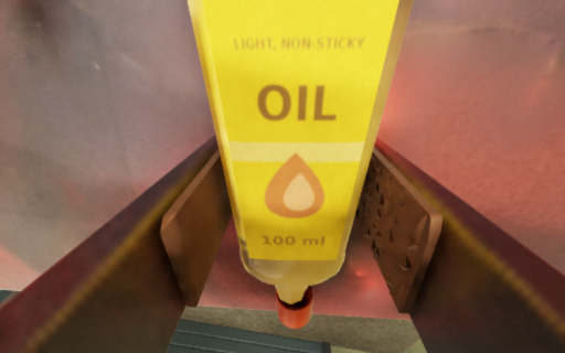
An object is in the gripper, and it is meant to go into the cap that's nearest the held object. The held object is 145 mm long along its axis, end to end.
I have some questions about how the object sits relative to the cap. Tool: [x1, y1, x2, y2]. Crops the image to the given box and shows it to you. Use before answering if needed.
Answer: [210, 200, 360, 350]
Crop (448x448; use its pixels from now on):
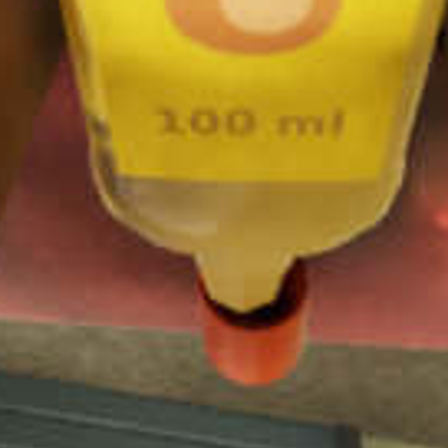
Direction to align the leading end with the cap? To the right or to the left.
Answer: Right
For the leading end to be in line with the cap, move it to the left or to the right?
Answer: Right
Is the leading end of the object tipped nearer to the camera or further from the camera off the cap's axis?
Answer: Further
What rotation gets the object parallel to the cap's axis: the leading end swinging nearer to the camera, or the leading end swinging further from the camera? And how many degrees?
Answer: Nearer, 7°
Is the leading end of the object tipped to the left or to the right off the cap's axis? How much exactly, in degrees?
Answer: Left, 1°
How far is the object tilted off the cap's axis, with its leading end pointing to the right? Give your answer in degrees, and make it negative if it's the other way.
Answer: -1
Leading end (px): (242, 266)
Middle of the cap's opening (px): (253, 276)
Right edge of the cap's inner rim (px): (301, 277)
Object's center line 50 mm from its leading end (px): (246, 93)
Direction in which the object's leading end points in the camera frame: [0.01, 0.77, 0.63]
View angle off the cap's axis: 32°
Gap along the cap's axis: 3 mm
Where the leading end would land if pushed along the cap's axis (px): (242, 275)
